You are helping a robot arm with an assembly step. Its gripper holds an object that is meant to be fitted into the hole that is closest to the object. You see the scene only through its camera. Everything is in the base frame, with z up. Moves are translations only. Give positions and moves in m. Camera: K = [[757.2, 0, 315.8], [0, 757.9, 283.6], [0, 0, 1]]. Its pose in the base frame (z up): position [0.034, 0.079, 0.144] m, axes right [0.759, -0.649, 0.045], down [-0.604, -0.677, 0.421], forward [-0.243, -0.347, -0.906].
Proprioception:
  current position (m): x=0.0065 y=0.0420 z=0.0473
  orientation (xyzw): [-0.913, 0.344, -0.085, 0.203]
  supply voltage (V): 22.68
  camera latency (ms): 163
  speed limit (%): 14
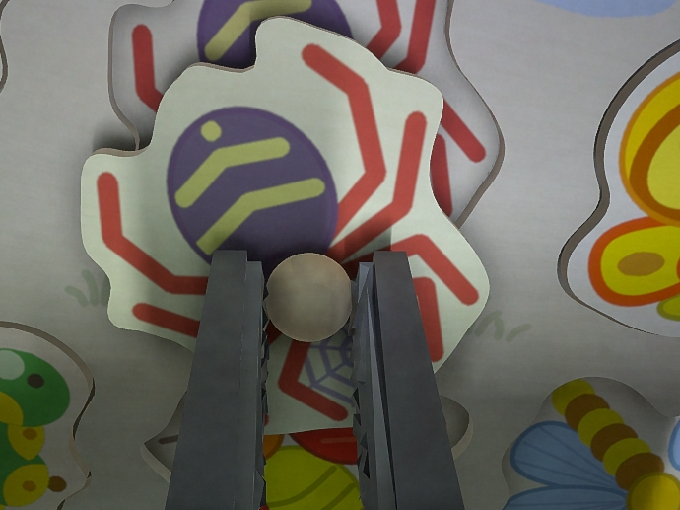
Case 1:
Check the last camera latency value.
163 ms
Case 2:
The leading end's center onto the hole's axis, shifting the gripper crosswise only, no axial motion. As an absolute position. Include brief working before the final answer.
Now at x=0.0065 y=0.0420 z=0.0473
Move by x=0.0145 y=0.0110 z=0.0000
x: 0.0065 + 0.0145 = 0.0210
y: 0.0420 + 0.0110 = 0.0530
z: 0.0473 + 0.0000 = 0.0473
=> x=0.0210 y=0.0530 z=0.0473
